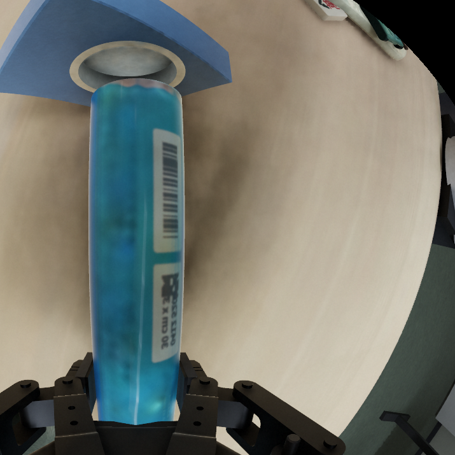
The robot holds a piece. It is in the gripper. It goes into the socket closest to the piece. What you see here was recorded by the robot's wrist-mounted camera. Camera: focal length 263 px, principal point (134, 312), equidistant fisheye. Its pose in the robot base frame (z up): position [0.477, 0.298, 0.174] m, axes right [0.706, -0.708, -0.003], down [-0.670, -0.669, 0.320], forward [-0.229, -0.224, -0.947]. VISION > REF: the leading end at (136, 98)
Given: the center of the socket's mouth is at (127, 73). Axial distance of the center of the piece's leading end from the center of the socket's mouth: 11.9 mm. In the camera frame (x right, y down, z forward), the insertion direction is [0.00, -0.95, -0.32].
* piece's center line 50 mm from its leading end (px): (136, 195)
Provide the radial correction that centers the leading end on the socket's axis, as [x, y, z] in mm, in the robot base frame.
[-2.9, 3.0, 5.7]
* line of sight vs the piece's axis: 62.4°
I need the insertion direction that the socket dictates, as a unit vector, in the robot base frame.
[0.71, 0.70, 0.00]
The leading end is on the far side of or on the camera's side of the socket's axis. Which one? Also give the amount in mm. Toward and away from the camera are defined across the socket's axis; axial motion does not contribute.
far side, 5.6 mm
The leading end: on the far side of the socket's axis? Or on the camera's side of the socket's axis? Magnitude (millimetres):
far side, 5.6 mm
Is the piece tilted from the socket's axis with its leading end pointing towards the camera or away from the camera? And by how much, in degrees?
towards, 0.4°
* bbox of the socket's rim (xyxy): [78, 46, 176, 94]
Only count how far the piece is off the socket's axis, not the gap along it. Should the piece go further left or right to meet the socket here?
left
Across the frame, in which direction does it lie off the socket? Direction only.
right
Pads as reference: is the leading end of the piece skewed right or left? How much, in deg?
right, 0.1°
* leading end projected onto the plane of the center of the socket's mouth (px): (136, 79)
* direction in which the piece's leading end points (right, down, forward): [0.00, -0.94, -0.33]
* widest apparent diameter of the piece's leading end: 90 px
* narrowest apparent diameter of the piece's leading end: 38 px
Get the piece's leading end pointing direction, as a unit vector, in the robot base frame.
[0.71, 0.71, 0.01]
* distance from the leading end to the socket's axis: 7.0 mm
